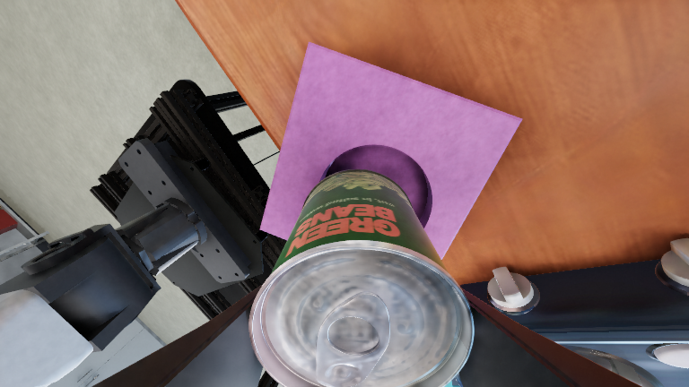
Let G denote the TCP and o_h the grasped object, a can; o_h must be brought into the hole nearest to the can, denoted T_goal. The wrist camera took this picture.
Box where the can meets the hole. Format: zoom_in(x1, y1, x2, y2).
zoom_in(240, 80, 520, 360)
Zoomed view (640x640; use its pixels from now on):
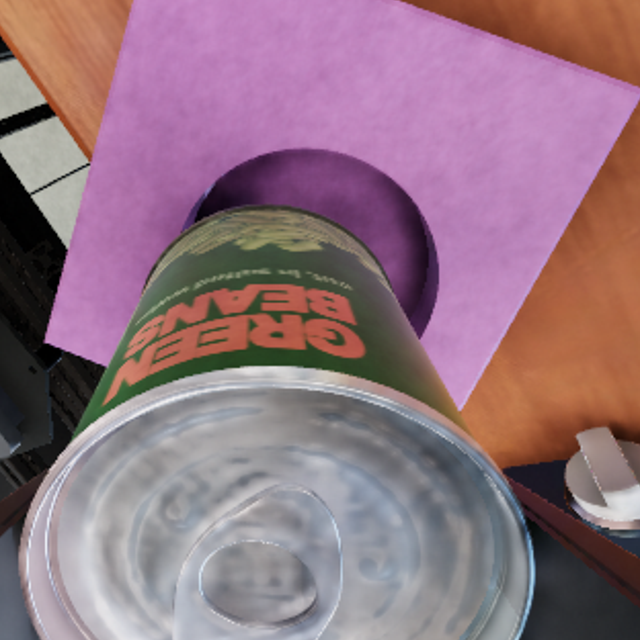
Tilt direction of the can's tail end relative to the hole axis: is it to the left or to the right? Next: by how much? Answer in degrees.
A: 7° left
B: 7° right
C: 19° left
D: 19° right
B
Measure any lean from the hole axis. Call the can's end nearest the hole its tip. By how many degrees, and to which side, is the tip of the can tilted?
7° to the left
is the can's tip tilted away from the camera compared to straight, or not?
no
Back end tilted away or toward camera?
away
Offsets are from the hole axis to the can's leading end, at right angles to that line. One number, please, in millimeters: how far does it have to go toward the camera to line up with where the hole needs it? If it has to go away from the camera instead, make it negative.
+12.9 mm
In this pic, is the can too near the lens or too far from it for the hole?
Too far
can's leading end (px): (266, 326)
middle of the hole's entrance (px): (301, 281)
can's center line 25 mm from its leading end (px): (267, 377)
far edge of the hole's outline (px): (277, 393)
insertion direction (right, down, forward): [0.15, -0.28, 0.95]
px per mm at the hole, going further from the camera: 3.5
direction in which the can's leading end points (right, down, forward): [0.04, -0.35, 0.94]
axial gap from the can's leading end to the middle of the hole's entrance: 5.8 mm
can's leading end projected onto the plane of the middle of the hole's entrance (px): (268, 318)
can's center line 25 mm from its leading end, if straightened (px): (254, 370)
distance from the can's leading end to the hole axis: 14.6 mm
